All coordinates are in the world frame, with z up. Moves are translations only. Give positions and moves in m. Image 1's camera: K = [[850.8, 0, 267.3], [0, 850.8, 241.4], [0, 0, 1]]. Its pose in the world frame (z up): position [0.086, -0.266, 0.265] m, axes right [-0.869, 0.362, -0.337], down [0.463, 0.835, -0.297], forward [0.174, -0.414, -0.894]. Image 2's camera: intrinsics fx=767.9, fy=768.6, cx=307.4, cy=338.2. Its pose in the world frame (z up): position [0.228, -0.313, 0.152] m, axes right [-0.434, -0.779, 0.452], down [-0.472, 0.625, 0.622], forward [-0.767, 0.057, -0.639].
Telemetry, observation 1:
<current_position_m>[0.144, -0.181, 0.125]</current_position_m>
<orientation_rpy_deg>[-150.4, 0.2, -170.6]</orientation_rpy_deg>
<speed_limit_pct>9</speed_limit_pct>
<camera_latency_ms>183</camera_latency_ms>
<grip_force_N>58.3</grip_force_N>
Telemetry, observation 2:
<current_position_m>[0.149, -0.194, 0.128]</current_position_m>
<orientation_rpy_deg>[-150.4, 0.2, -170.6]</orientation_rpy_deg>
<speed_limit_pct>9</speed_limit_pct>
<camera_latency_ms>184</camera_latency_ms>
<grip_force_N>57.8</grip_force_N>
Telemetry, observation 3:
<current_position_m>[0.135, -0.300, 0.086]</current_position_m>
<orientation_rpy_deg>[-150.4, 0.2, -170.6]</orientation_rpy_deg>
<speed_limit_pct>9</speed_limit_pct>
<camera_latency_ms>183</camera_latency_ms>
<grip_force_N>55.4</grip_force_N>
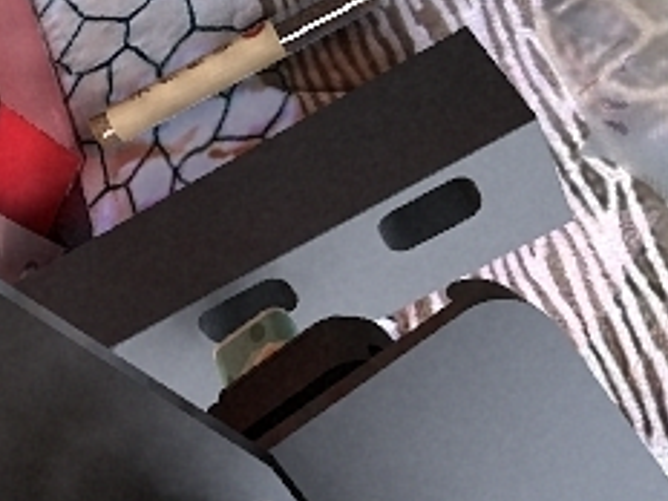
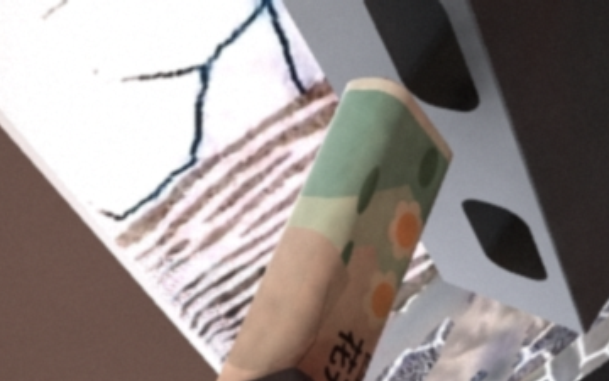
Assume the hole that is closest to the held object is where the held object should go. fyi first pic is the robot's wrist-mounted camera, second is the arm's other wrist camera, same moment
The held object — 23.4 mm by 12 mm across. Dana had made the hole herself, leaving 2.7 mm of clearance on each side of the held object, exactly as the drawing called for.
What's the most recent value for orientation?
[-150.4, 0.2, -170.6]
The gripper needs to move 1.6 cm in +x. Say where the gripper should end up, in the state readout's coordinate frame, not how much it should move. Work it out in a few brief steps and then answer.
Now at [0.135, -0.300, 0.086]
Move by [0.016, 0.000, 0.000]
x: 0.135 + 0.016 = 0.151
y: -0.300 + 0.000 = -0.300
z: 0.086 + 0.000 = 0.086
Final answer: [0.151, -0.300, 0.086]
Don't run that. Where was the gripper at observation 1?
[0.144, -0.181, 0.125]
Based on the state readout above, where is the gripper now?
[0.135, -0.300, 0.086]
